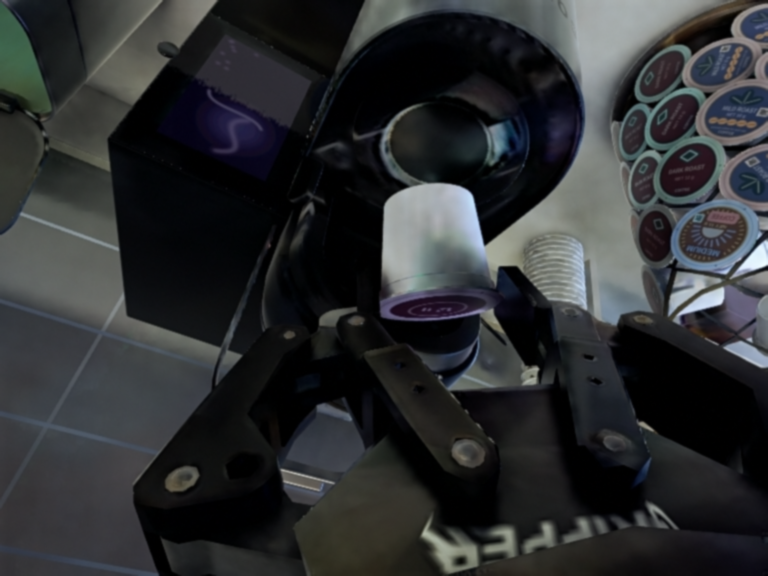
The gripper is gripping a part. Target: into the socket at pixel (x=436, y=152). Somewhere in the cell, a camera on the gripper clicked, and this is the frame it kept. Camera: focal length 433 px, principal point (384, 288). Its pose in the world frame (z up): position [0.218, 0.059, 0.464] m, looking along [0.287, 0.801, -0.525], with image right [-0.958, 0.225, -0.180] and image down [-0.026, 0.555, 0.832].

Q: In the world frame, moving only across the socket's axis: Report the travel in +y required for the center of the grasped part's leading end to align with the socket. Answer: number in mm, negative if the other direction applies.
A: 9.5
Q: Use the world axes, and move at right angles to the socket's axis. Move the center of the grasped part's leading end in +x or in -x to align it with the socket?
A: +x
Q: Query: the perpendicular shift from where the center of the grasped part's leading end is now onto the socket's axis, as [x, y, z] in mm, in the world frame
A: [2.6, 9.5, 0.0]
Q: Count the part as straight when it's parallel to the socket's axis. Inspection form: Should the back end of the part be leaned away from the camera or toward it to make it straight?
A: The back end should be leaned 16° toward the camera.
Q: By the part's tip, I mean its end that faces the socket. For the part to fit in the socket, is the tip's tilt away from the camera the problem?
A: No
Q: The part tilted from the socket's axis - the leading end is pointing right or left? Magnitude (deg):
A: left, 14°
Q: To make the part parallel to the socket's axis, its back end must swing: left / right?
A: left
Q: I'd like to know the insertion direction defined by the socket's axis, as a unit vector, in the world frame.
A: [0.00, 0.00, -1.00]
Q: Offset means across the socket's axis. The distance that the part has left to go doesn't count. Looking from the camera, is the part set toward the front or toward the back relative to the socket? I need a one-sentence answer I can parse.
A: It is set toward the front.
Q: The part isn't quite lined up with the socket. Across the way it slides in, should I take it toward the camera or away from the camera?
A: away
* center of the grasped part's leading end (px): (428, 204)
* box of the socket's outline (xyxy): [382, 102, 494, 192]
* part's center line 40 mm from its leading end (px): (436, 297)
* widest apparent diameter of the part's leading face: 90 px
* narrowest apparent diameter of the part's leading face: 41 px
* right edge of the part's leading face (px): (472, 201)
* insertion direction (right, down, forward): [0.18, -0.83, 0.53]
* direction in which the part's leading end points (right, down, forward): [-0.06, -0.96, 0.28]
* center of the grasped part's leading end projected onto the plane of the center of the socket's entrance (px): (439, 135)
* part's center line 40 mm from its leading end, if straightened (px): (414, 283)
